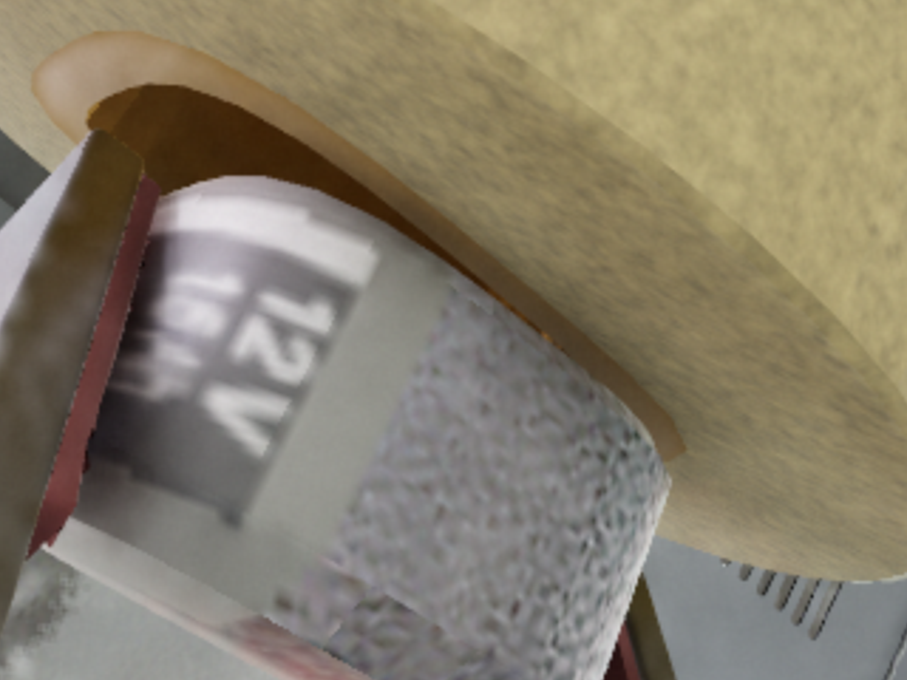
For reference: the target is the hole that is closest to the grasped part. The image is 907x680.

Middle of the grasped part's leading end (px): x=384, y=341
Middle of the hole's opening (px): x=333, y=267
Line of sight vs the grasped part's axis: 72°
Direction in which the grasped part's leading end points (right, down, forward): [0.43, -0.81, 0.41]
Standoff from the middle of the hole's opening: 4 mm
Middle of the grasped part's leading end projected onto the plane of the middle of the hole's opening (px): x=407, y=304
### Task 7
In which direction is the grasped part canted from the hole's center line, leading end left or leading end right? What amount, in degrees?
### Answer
4° left
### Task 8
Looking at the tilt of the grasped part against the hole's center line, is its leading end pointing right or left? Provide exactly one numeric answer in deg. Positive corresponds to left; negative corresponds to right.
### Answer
4
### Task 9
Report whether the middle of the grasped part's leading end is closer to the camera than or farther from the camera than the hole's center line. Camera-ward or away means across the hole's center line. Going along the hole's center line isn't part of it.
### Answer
Closer
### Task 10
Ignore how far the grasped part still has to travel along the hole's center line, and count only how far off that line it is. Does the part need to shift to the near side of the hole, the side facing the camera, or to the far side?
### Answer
far
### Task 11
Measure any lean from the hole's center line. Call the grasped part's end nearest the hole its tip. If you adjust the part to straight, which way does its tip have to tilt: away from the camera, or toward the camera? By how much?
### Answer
Toward the camera, 6 degrees
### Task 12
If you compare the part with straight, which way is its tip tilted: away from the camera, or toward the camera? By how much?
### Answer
Away from the camera, 6 degrees
